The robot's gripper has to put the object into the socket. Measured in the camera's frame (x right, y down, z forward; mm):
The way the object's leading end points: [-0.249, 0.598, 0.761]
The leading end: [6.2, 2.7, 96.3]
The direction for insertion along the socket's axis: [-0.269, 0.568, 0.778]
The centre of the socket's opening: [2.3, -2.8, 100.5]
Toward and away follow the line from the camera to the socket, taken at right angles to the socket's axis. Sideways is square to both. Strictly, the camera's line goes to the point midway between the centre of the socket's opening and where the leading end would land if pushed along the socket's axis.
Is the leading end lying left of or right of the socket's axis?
right
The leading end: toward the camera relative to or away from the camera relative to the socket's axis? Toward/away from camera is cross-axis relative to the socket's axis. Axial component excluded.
toward
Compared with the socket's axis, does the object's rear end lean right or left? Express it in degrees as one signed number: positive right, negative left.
-2
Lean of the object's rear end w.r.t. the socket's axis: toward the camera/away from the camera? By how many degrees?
away, 1°
